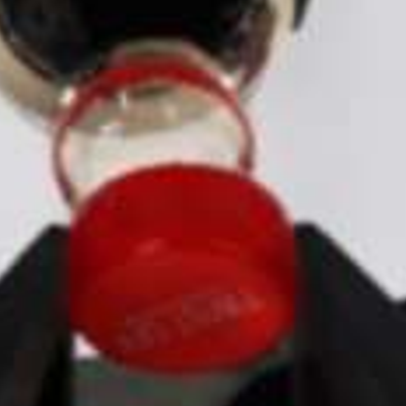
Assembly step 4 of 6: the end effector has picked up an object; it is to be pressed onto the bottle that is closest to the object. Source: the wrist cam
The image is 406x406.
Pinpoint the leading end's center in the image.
(180, 241)
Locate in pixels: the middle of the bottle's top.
(162, 211)
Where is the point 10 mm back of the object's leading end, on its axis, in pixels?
(182, 301)
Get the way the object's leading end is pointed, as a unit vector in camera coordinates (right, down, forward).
[-0.02, -0.61, 0.79]
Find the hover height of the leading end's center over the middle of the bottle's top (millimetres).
6.6 mm
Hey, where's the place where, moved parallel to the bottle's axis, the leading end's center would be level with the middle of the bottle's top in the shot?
(175, 210)
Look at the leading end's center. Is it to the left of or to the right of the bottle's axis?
Right
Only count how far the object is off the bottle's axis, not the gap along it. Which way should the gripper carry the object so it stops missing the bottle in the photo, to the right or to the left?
It should carry it to the left.
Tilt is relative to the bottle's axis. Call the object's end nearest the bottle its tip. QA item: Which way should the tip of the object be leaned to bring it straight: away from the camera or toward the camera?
The tip should be leaned 7° away from the camera.
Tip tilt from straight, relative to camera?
7° toward the camera.
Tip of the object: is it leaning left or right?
Right.
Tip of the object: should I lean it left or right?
Left.
